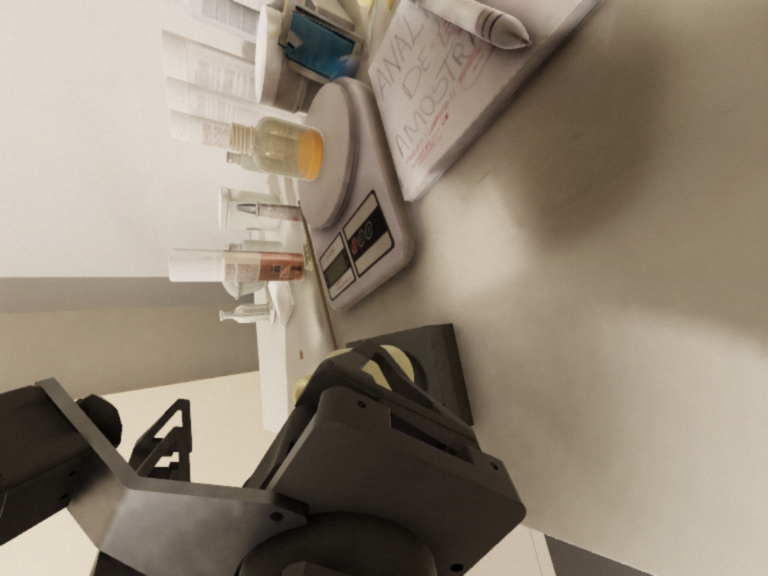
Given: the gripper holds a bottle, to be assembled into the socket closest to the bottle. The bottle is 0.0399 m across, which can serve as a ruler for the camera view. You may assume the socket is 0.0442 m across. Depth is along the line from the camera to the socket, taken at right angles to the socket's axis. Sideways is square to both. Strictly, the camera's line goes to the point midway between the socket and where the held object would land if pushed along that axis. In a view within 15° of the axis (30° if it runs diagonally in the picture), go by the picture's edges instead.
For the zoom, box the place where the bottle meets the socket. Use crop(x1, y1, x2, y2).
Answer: crop(310, 280, 480, 450)
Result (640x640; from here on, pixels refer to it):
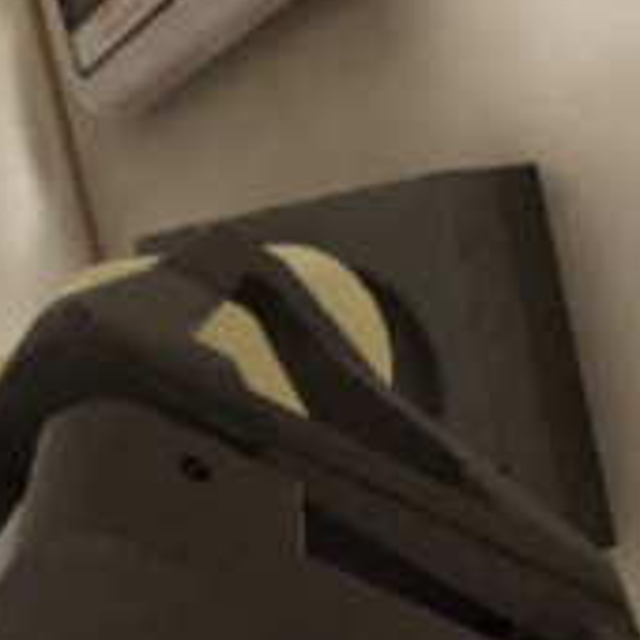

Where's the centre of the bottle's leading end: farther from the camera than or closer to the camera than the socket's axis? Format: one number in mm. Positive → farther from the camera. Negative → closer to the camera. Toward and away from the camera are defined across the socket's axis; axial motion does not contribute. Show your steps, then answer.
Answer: Leading end at (299, 357), socket at (332, 386)
Gap along the axis ≈ 5.2 mm
Pushed straight in, it lands at (314, 352)
Its miss has a component of 7.1 px farther from the camera
Scale that way ≈ 4.53 px/mm
Offset = 7.1 / 4.53 = 1.6 mm
Final answer: 1.6

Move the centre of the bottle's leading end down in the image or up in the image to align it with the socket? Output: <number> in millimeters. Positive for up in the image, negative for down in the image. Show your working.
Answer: Leading end at (299, 357), socket at (332, 386)
Gap along the axis ≈ 5.2 mm
Pushed straight in, it lands at (314, 352)
Its miss has a component of 37.6 px up in the image
Scale that way ≈ 5.72 px/mm
Offset = 37.6 / 5.72 = 6.6 mm
Final answer: -6.6

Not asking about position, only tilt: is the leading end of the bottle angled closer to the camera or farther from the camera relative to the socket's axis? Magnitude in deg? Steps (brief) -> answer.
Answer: Leading end at (299, 357)
10 mm back along its center line: (267, 364)
If it were straight, that would be at (266, 366)
The difference has a component of 0.6 px closer to the camera
At about 4.65 px/mm, that's 0.6 / 4.65 = 0.1 mm
Its tail end leans asin(0.1 / 10) = 1° that way, so its leading end points farther from the camera
Final answer: Farther, 1 deg
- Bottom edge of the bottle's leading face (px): (330, 469)
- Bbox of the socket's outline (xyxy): [234, 262, 442, 514]
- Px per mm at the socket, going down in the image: 5.8
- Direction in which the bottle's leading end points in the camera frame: [0.57, 0.10, 0.82]
